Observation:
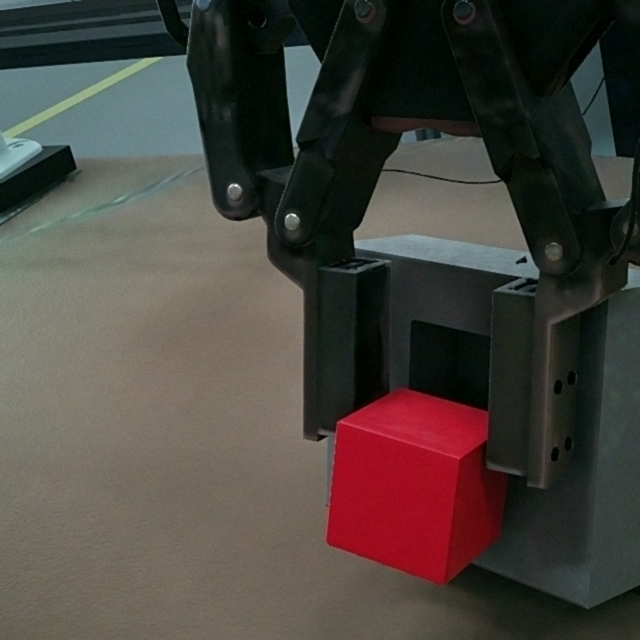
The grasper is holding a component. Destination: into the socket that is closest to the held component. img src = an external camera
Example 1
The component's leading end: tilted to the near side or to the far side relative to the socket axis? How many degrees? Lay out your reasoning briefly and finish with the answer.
Leading end at (450, 461)
30 mm back along its center line: (398, 497)
If it were straight, that would be at (371, 484)
The difference has a component of 18.9 px to the near side
At about 2.69 px/mm, that's 18.9 / 2.69 = 7.0 mm
Its back end leans asin(7.0 / 30) = 13° that way, so its leading end points to the far side
Answer: 13° to the far side

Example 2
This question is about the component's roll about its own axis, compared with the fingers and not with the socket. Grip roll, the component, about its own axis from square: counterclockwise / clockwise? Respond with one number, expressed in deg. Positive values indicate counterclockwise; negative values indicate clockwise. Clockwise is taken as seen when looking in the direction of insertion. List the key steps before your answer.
Across its leading end, its midline runs from (393, 444) to (509, 479)
Square in the fingers, that would run from (393, 449) to (509, 473)
So it's rolled about 6° clockwise
Answer: -6

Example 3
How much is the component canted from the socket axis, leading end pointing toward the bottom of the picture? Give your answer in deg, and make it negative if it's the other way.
-9

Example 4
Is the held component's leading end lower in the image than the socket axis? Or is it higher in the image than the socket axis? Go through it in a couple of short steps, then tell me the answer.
Leading end at (450, 461), socket at (457, 395)
Gap along the axis ≈ 9.9 mm
Pushed straight in, it lands at (474, 454)
Its miss has a component of 60.6 px toward the bottom of the picture
Scale that way ≈ 3.63 px/mm
Offset = 60.6 / 3.63 = 16.7 mm
Answer: Lower

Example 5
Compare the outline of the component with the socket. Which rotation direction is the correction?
Counterclockwise

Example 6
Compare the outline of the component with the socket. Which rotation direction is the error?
Clockwise

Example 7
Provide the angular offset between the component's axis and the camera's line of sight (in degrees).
32

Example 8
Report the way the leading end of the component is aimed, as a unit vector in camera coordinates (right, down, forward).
[0.52, -0.21, 0.83]

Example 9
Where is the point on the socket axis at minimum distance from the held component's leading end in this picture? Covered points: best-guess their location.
(433, 401)

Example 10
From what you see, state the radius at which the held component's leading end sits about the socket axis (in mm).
16.7
